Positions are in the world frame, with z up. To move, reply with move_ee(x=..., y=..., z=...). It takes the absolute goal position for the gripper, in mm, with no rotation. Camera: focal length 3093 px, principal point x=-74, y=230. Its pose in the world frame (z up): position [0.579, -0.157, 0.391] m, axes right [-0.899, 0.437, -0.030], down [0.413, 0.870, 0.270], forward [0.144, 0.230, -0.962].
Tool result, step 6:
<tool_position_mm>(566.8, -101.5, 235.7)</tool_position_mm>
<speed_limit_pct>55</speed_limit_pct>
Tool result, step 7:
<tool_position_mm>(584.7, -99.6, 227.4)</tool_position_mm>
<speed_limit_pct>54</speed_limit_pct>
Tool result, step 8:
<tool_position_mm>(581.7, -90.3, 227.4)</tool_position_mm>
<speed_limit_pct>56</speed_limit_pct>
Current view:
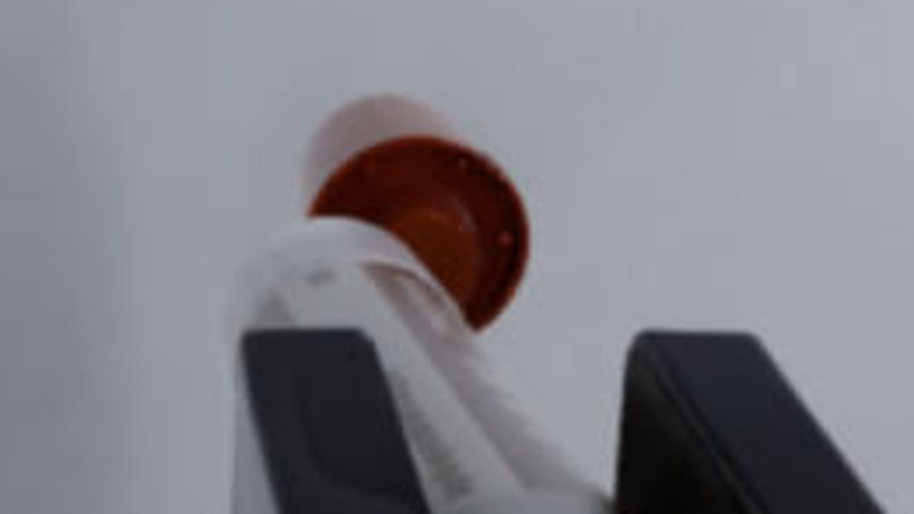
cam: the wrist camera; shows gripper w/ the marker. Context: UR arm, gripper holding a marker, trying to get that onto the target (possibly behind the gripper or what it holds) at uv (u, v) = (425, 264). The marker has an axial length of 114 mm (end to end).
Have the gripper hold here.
move_ee(x=581.7, y=-90.3, z=227.4)
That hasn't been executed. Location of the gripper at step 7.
(584.7, -99.6, 227.4)
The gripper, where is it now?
(581.7, -90.3, 227.4)
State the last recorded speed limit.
56%
